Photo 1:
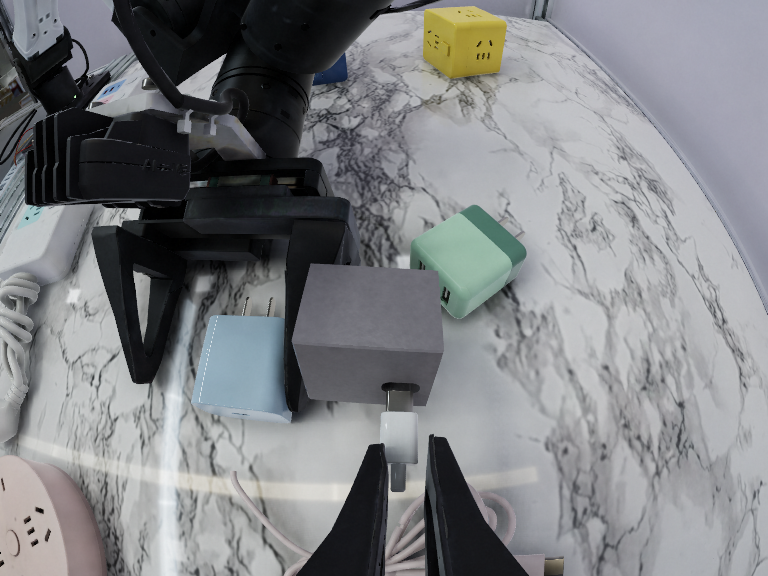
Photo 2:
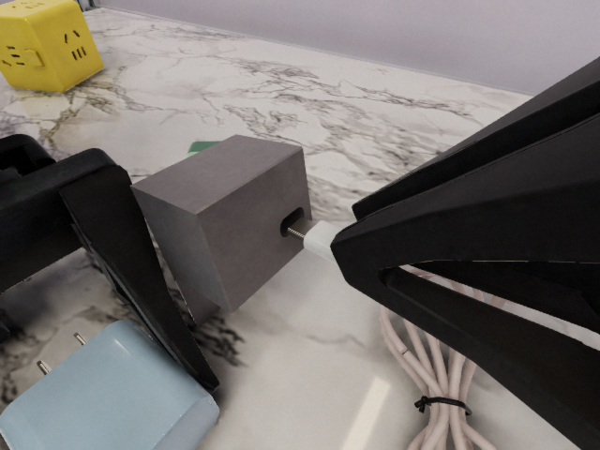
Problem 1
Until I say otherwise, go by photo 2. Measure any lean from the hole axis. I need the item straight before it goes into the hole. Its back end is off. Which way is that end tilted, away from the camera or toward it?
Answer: Away from the camera.

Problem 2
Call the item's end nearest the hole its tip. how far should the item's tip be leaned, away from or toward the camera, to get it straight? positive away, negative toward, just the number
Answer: +5°

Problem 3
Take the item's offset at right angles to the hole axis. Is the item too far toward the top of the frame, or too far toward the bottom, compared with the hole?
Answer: Too far toward the bottom

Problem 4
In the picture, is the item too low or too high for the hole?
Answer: It's too low in the picture.

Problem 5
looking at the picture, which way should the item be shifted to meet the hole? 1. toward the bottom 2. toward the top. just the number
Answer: 2

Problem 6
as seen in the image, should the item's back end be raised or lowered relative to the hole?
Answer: it should be raised.

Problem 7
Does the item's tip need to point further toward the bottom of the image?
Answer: Yes

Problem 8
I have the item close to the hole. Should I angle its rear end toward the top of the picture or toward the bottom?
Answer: Top
